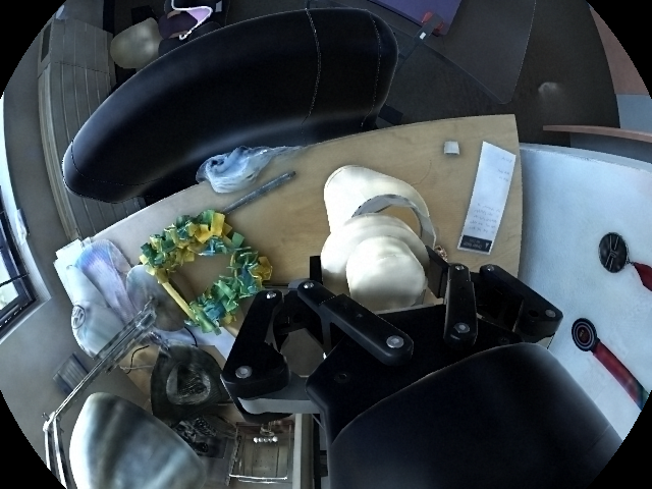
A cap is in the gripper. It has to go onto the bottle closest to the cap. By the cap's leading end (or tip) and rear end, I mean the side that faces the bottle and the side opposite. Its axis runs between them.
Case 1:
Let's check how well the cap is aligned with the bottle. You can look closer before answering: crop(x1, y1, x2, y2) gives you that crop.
crop(280, 170, 500, 390)
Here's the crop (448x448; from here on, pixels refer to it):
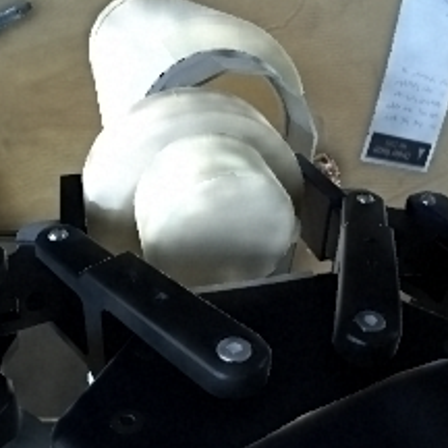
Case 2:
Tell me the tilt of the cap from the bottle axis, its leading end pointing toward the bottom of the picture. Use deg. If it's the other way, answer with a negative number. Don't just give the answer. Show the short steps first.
Leading end at (184, 182)
30 mm back along its center line: (204, 233)
If it were straight, that would be at (204, 225)
The difference has a component of 8.1 px toward the bottom of the picture
At about 2.98 px/mm, that's 8.1 / 2.98 = 2.7 mm
Its rear end leans asin(2.7 / 30) = 5° that way, so its leading end points toward the top of the picture
Final answer: -5
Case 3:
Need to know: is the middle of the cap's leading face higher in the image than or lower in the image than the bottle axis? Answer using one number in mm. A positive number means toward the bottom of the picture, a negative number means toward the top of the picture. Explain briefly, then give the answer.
Leading end at (184, 182), bottle at (237, 155)
Gap along the axis ≈ 5.6 mm
Pushed straight on, it lands at (181, 176)
Its miss has a component of 19.6 px toward the bottom of the picture
Scale that way ≈ 2.62 px/mm
Offset = 19.6 / 2.62 = 7.5 mm
Final answer: 7.5
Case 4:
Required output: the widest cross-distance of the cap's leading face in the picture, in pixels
202
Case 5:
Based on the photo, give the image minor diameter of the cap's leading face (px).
171
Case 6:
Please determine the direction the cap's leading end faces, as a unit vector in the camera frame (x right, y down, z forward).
[-0.04, -0.45, 0.89]
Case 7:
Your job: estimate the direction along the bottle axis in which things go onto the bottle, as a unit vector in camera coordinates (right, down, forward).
[-0.04, -0.36, 0.93]
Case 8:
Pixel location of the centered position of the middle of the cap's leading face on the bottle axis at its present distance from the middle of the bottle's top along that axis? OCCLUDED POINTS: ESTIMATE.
(242, 161)
